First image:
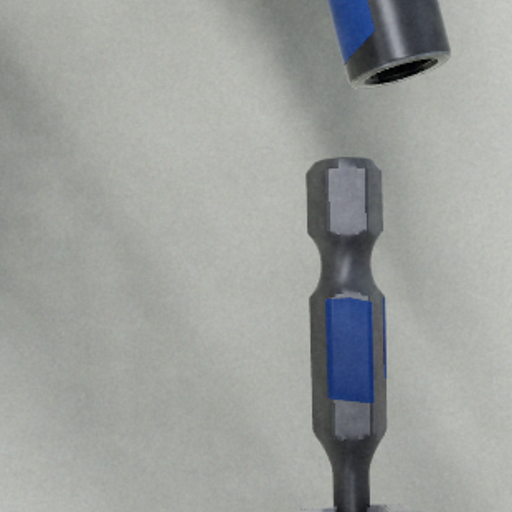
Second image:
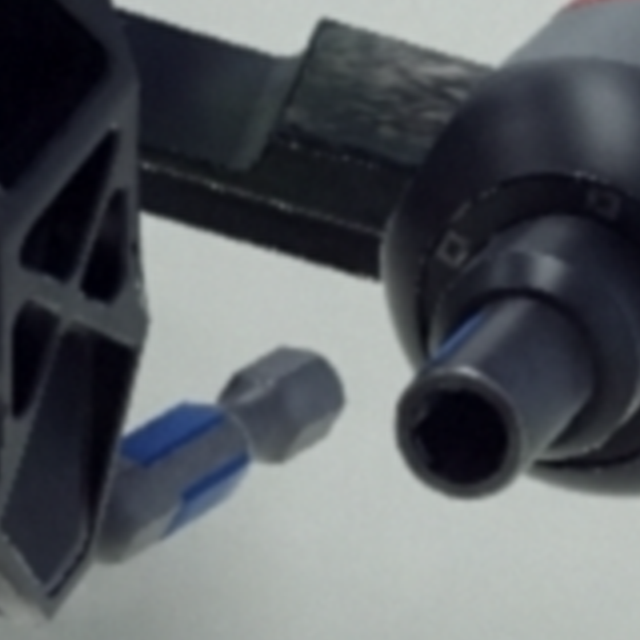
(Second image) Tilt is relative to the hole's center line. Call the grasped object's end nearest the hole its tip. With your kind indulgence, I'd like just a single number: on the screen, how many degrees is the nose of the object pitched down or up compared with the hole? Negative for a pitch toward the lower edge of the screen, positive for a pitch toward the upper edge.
+2°
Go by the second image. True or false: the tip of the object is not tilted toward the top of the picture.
False
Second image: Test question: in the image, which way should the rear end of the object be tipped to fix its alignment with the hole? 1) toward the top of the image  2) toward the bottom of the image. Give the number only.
1
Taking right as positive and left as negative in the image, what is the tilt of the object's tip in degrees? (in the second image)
13°
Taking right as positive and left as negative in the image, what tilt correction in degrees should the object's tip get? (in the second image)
-13°
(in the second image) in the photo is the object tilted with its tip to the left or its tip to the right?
right
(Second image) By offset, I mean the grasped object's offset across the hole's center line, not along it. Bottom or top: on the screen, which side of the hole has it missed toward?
top
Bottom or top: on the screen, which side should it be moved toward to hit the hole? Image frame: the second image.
bottom
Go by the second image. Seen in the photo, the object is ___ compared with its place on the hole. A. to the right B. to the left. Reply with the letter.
B
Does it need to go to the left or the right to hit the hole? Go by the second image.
right
